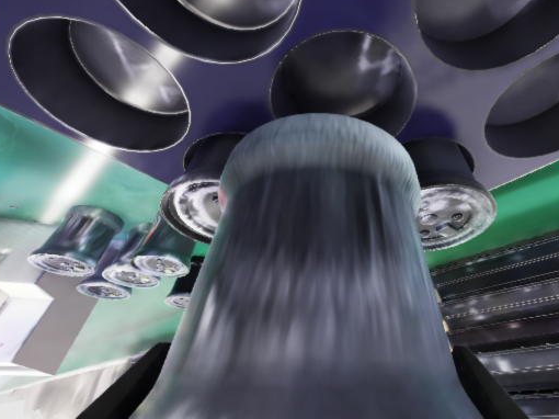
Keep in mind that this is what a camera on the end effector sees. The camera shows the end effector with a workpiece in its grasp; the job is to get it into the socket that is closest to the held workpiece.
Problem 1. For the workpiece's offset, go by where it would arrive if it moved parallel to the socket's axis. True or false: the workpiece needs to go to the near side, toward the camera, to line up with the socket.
True
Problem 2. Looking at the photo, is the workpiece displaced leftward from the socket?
Yes
